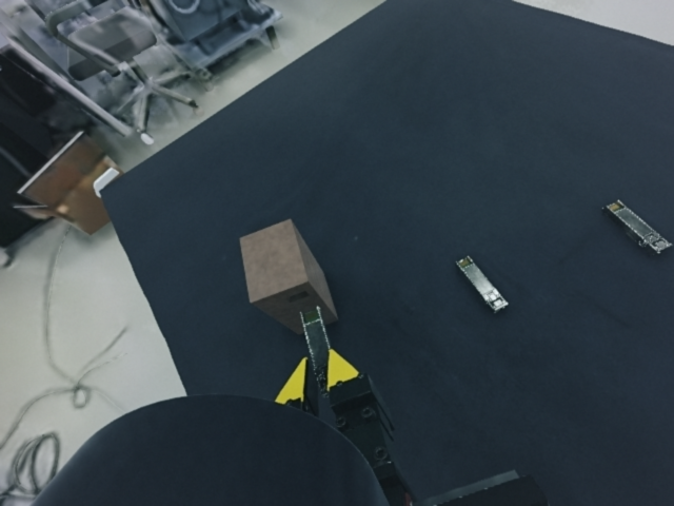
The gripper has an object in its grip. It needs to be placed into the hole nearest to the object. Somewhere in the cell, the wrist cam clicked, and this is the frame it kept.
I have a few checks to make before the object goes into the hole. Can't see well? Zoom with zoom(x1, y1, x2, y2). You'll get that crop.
zoom(250, 260, 380, 390)
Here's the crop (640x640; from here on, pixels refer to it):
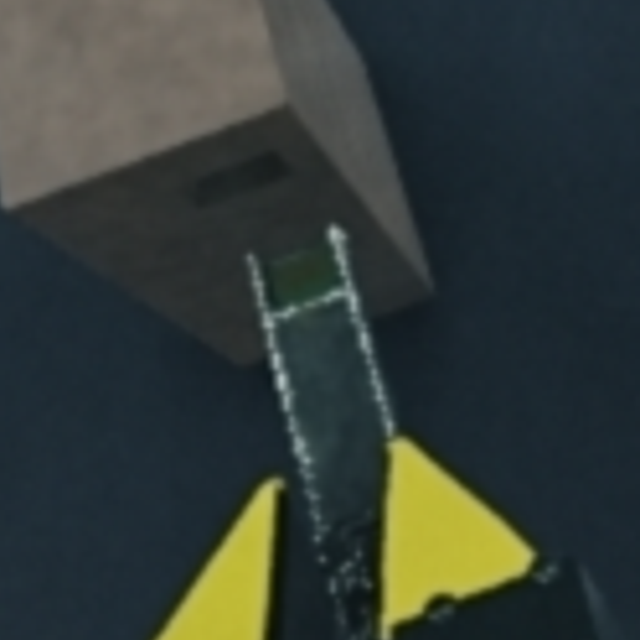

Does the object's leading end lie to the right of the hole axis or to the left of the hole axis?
right

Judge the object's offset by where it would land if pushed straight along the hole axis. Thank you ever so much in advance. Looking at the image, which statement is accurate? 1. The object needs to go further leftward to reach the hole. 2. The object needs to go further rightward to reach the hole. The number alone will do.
1

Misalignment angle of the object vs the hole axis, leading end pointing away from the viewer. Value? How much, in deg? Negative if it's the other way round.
+3

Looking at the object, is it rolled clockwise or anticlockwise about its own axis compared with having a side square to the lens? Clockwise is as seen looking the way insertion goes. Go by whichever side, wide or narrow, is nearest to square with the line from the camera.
anticlockwise

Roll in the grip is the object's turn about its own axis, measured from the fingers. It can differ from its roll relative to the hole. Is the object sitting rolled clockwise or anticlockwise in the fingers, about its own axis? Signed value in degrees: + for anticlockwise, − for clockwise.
-3
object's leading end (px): (298, 246)
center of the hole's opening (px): (236, 180)
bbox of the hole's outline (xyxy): [174, 149, 296, 209]
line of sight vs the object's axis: 67°
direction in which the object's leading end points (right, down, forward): [-0.29, -0.80, 0.53]
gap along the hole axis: 12.9 mm
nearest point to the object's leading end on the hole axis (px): (256, 260)
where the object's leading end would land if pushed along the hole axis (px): (276, 167)
